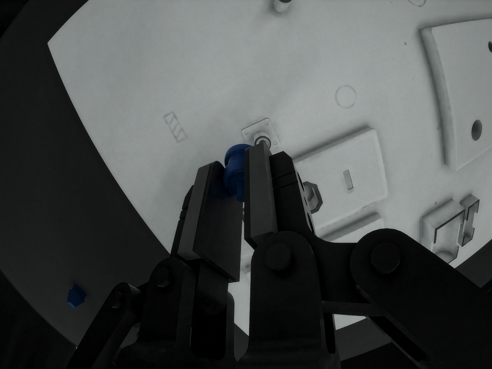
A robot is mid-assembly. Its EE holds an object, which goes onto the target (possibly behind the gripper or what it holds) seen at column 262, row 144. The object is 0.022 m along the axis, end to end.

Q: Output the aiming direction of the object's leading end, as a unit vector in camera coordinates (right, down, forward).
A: [0.02, -0.68, 0.74]
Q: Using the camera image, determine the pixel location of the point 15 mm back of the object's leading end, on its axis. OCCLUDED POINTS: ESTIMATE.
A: (241, 184)
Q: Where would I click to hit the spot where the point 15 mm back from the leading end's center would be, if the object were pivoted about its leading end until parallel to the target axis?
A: (242, 172)
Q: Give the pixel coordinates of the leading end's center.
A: (243, 158)
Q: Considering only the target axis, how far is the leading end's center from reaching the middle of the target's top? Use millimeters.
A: Hard to tell when looking along the axis: about 20 to 33 mm. A side view would settle it.
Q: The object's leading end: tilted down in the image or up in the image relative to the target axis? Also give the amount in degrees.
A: 18 deg up
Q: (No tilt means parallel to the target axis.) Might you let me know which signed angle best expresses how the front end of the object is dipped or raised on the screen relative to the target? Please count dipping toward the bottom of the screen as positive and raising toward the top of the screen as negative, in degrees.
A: -18°
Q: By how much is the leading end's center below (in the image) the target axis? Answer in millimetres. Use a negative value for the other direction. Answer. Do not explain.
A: -0.8
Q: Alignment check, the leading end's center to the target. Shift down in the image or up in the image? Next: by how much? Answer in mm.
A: 0.8 mm down
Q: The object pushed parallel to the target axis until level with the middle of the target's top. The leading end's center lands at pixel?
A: (244, 142)
